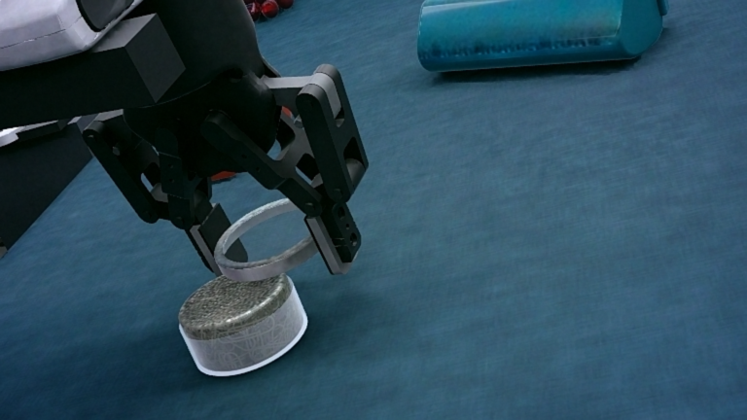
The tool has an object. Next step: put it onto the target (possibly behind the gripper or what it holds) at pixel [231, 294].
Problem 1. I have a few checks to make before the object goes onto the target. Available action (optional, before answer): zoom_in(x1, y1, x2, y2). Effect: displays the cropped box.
zoom_in(140, 90, 460, 410)
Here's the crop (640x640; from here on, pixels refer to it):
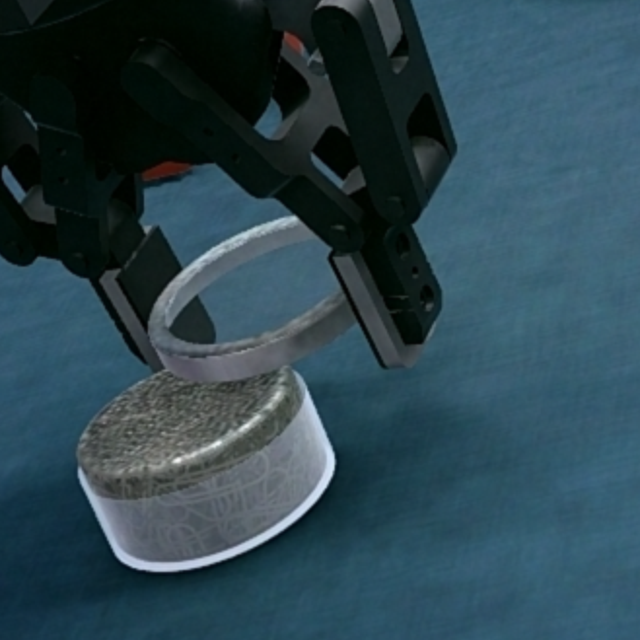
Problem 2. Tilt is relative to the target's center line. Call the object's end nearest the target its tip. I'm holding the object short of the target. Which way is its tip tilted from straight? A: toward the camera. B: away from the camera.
B
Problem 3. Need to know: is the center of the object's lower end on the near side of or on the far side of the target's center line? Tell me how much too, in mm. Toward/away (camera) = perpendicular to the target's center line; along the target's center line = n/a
Far side, 20.3 mm
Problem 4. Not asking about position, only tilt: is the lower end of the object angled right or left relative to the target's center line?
Right
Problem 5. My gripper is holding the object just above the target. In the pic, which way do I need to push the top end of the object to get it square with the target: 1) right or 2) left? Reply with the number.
1
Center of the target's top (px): [182, 408]
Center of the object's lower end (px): [274, 306]
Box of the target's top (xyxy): [75, 346, 290, 474]
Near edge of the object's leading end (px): [301, 359]
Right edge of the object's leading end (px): [386, 252]
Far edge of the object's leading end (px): [249, 258]
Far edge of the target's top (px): [167, 365]
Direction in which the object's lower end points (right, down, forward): [0.34, 0.82, 0.46]
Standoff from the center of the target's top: 6.6 mm
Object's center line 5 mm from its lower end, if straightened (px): [267, 289]
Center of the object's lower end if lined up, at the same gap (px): [172, 385]
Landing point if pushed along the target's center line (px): [283, 328]
